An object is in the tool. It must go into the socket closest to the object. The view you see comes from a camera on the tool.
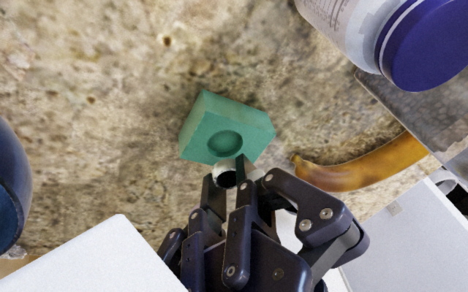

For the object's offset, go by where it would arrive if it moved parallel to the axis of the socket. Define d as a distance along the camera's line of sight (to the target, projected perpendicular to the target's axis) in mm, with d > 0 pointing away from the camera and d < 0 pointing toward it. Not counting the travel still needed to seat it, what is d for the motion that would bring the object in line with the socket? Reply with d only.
-8

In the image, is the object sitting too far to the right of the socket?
No

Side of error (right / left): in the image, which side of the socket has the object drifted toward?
Left

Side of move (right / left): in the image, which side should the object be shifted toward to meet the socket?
Right
